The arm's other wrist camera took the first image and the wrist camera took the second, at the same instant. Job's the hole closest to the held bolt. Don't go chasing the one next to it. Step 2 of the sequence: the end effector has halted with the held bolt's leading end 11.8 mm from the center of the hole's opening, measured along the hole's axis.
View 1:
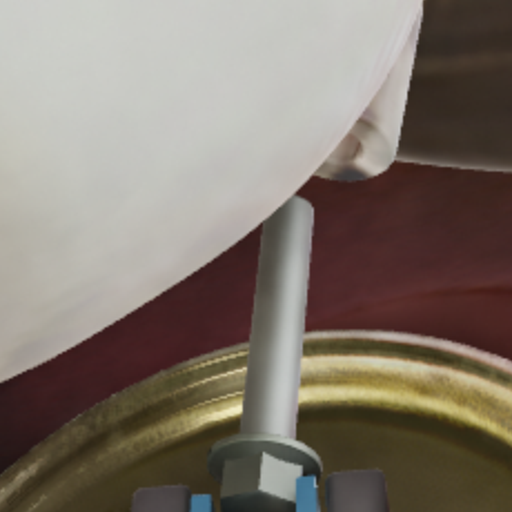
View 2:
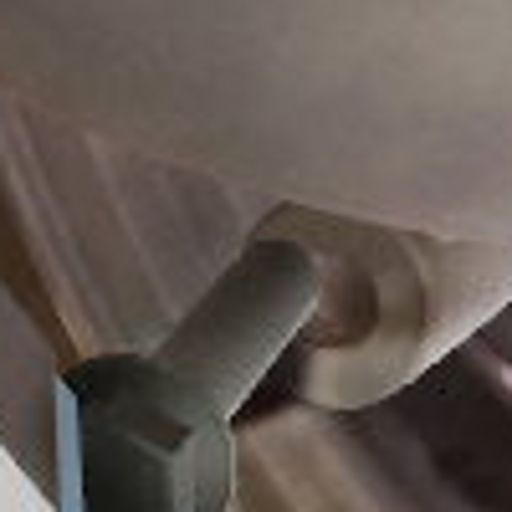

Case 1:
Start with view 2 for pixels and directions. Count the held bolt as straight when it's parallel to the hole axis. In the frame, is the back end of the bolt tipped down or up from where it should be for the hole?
down

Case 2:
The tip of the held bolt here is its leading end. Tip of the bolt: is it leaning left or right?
Left.

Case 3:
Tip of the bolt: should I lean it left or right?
Right.

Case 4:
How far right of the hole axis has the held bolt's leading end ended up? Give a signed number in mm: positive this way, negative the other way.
0.5

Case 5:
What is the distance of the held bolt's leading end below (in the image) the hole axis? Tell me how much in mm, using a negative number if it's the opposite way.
-4.5

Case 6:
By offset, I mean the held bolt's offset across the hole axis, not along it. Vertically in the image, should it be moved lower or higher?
Lower
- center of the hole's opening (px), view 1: (335,147)
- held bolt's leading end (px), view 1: (289,206)
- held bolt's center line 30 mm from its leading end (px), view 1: (267,428)
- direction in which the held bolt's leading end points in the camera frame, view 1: [0.08, -0.71, 0.70]
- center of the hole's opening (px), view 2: (329,304)
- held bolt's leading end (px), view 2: (277,279)
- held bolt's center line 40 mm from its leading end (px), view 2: (100,494)
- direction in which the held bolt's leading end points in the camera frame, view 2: [0.15, -0.28, 0.95]
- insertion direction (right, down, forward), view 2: [0.25, -0.21, 0.95]
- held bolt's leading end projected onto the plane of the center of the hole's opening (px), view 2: (335,240)
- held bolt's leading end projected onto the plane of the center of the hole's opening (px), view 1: (306,130)
